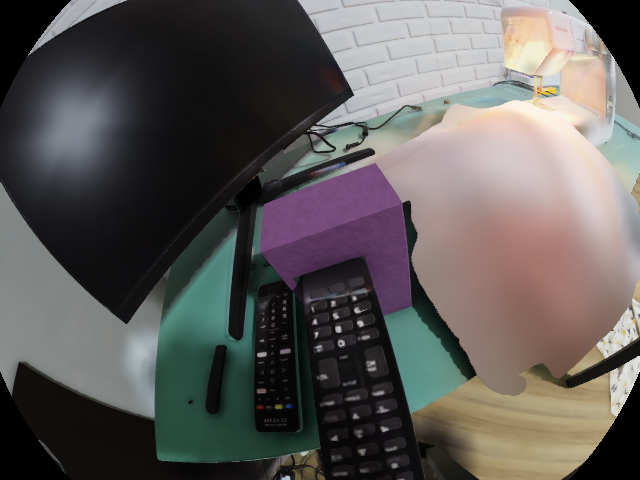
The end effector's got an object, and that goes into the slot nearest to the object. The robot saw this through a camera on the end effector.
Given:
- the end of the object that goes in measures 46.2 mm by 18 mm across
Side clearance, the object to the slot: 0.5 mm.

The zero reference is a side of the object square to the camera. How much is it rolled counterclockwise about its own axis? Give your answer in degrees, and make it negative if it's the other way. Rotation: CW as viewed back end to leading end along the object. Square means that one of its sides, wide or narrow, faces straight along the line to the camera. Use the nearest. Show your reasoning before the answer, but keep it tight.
Across its leading end, its midline runs from (307, 280) to (363, 263)
Square to the camera, that would run from (306, 278) to (364, 266)
So it's rolled about 9° counterclockwise
Answer: +9
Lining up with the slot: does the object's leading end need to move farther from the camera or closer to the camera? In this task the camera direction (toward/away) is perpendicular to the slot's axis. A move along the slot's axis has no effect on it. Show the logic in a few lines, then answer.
Leading end at (335, 272), slot at (331, 275)
Gap along the axis ≈ 0.1 mm
Pushed straight in, it lands at (335, 272)
Its miss has a component of 2.0 px closer to the camera
Scale that way ≈ 0.85 px/mm
Offset = 2.0 / 0.85 = 2.4 mm
Answer: Farther
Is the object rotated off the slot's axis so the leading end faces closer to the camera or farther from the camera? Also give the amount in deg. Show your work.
If it were straight, the object would be seen about 53° from end-on
It's seen about 53° from end-on
Its back end leans 53 - 53 = 0°
Answer: 0°
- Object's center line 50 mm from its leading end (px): (348, 338)
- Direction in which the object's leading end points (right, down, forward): [-0.12, -0.69, 0.71]
